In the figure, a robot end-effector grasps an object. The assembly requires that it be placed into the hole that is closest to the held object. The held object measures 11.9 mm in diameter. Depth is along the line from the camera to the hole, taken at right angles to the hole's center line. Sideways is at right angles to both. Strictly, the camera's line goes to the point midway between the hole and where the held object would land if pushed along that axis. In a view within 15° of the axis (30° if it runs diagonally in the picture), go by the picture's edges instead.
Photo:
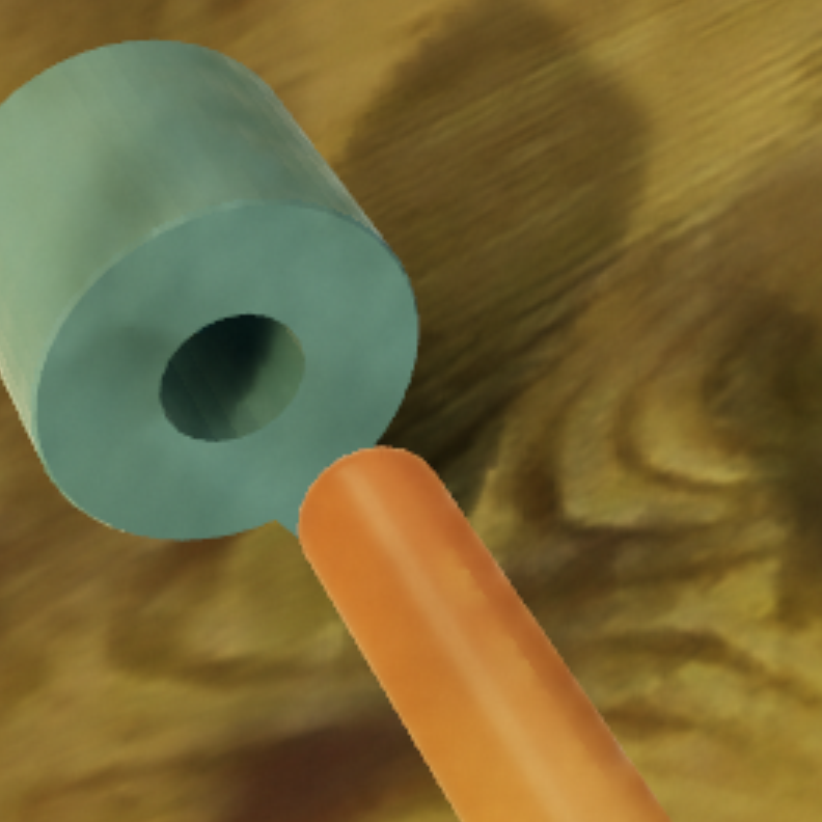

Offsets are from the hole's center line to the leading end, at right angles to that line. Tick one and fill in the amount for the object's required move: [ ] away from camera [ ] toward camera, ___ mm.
Away from camera, 10 mm
